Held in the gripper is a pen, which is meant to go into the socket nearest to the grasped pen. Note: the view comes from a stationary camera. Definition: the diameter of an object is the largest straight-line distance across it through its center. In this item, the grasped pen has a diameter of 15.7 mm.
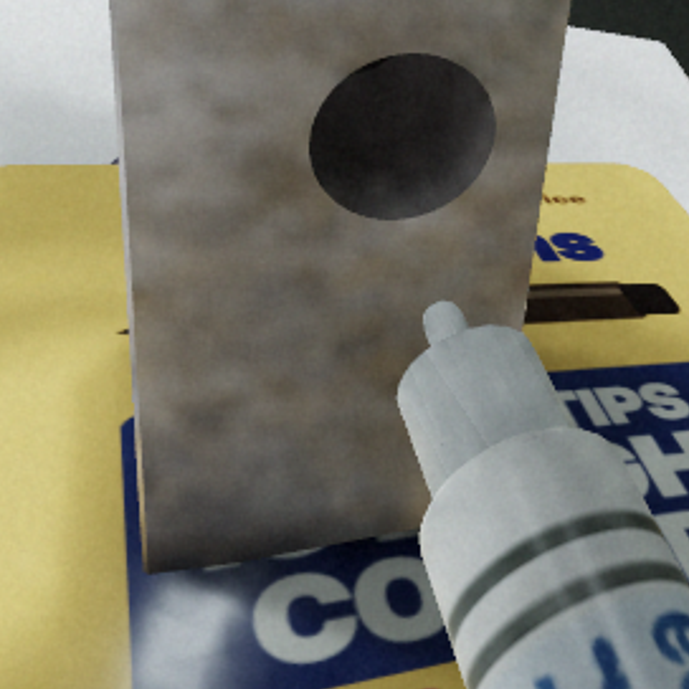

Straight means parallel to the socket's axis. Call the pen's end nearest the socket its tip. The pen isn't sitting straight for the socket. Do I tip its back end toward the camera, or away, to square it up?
Toward

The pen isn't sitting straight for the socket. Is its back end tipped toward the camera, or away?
Away

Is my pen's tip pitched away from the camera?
No.

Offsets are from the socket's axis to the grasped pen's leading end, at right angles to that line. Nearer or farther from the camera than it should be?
nearer

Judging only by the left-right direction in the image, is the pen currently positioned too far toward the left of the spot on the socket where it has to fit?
Yes
